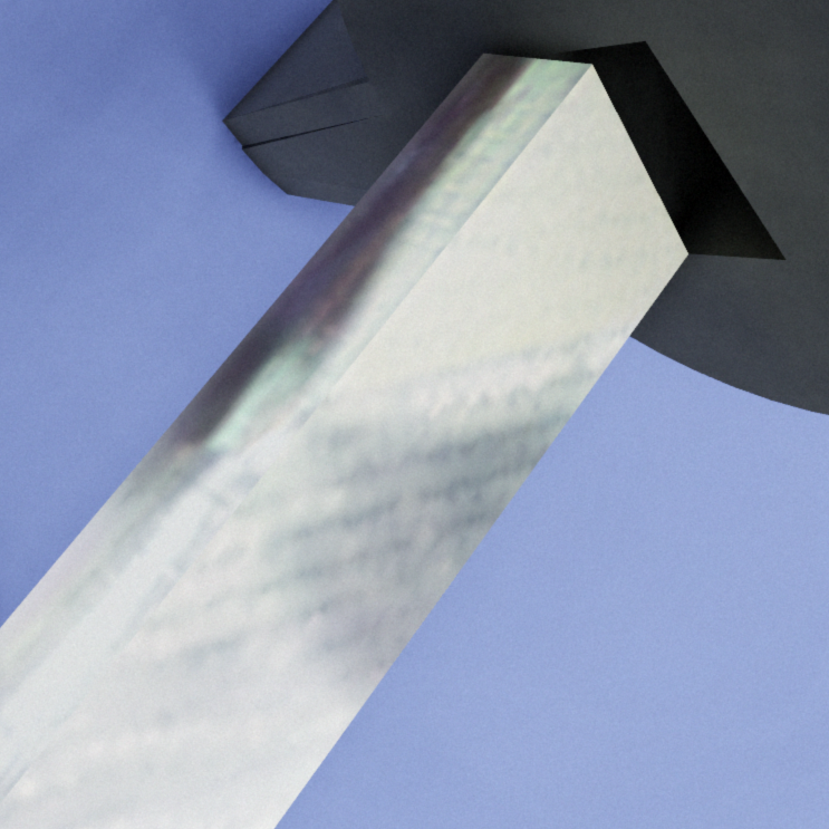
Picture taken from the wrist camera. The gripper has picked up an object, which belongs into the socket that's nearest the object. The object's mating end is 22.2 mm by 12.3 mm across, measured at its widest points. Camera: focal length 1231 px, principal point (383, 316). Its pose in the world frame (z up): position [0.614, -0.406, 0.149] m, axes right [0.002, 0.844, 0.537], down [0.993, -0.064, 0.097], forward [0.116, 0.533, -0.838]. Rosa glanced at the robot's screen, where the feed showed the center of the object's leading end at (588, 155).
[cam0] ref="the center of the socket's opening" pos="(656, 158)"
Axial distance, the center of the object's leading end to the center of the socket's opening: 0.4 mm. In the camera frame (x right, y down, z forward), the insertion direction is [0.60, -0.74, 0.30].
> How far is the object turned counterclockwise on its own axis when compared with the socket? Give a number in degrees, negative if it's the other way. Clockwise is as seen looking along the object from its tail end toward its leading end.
-11
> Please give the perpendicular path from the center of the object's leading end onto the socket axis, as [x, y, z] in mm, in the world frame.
[0.6, 0.6, 7.2]
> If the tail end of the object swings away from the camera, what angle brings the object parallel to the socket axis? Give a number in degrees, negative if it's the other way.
-1
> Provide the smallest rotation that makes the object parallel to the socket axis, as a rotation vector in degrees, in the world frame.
[-1, -1, 0]
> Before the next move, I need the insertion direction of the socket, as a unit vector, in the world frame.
[-0.70, 0.71, 0.00]
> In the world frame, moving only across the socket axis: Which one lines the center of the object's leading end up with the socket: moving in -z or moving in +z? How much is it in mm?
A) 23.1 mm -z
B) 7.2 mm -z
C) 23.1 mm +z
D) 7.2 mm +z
D
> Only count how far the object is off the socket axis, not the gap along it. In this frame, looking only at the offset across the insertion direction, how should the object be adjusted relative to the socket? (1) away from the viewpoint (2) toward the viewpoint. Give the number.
2
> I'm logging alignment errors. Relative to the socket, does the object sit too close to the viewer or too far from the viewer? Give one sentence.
It sits too far from the viewer.
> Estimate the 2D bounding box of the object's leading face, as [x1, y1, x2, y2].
[482, 51, 689, 255]
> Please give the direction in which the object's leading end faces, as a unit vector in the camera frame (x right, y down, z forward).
[0.61, -0.74, 0.28]
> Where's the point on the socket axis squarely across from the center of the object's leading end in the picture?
(653, 162)
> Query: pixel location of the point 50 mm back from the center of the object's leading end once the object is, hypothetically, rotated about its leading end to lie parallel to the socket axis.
(211, 638)
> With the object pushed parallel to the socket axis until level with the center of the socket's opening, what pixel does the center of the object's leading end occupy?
(591, 152)
